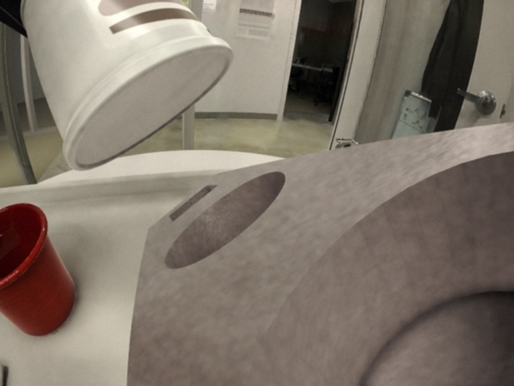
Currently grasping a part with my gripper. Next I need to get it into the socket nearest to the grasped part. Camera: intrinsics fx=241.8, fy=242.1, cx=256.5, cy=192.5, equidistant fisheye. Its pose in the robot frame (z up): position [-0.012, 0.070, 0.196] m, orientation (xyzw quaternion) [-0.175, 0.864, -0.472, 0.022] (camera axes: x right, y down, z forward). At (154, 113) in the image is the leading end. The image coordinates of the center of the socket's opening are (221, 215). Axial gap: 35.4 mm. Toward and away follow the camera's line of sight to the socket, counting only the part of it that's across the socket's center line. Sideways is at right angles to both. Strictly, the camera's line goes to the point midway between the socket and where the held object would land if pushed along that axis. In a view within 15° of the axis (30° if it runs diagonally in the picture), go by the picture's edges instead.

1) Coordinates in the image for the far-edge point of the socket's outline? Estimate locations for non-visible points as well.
(213, 204)

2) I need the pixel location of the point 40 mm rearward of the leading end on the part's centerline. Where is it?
(89, 8)

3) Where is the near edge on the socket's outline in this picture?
(236, 236)

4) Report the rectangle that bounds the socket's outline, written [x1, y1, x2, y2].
[165, 171, 284, 268]

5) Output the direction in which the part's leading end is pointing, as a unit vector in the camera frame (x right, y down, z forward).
[0.55, 0.80, 0.24]

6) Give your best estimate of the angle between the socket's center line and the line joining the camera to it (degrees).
76°

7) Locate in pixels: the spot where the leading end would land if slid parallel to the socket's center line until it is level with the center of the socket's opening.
(240, 230)

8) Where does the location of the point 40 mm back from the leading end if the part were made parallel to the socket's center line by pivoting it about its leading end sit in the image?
(87, 8)

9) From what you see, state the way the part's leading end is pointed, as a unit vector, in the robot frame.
[-0.69, 0.02, -0.72]

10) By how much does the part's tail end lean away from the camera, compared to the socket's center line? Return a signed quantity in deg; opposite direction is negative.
1

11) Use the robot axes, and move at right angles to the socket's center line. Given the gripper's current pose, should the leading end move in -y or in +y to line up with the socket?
-y

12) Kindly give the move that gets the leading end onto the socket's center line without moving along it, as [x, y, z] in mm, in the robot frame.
[12.4, -16.0, -11.8]

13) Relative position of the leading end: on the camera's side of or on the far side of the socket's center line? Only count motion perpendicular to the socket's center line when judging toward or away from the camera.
Camera's side

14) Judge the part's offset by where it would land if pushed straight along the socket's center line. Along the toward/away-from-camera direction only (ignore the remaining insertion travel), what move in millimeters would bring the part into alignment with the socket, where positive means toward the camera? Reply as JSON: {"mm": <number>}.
{"mm": -23.4}

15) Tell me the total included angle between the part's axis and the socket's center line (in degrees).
1°
